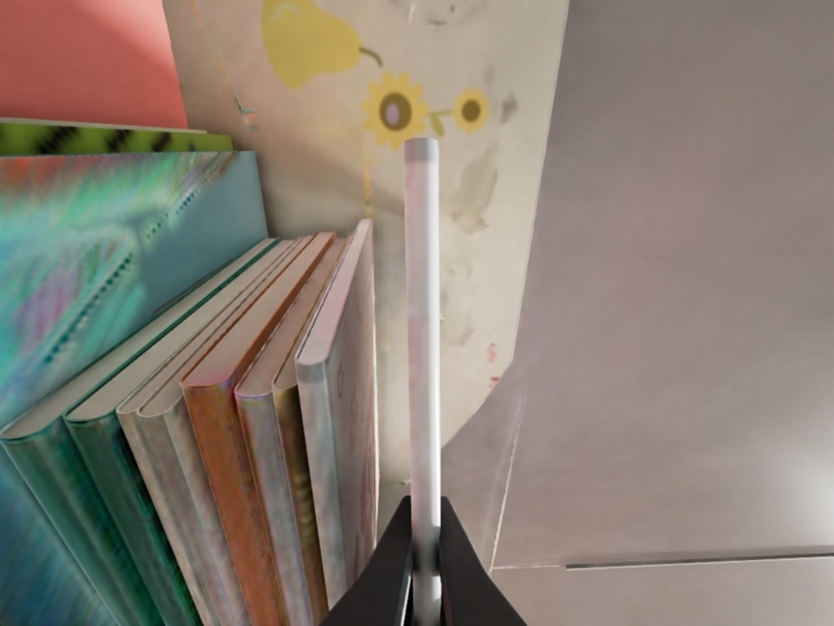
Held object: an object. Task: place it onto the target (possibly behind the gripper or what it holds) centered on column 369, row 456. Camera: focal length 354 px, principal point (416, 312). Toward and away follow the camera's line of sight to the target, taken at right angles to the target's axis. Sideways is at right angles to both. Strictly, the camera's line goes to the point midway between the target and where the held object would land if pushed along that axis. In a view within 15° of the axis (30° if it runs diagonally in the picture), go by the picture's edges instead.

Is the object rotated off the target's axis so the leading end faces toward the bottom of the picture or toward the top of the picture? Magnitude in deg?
1° up
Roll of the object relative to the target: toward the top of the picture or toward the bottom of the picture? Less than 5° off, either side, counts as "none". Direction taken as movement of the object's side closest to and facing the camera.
Up
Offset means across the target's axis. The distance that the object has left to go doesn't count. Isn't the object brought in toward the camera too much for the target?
Yes
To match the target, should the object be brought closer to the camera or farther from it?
Farther
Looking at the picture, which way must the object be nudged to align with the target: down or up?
Down
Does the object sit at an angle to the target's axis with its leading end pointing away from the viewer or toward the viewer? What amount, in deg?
5° away
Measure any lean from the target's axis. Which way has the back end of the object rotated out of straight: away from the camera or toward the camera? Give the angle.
Toward the camera, 5°
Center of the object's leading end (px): (419, 451)
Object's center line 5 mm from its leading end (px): (430, 451)
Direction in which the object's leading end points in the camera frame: [-1.00, 0.01, 0.03]
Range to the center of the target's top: 19.8 cm
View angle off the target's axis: 87°
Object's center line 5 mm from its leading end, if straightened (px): (430, 450)
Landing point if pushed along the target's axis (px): (365, 452)
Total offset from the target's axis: 29.2 mm
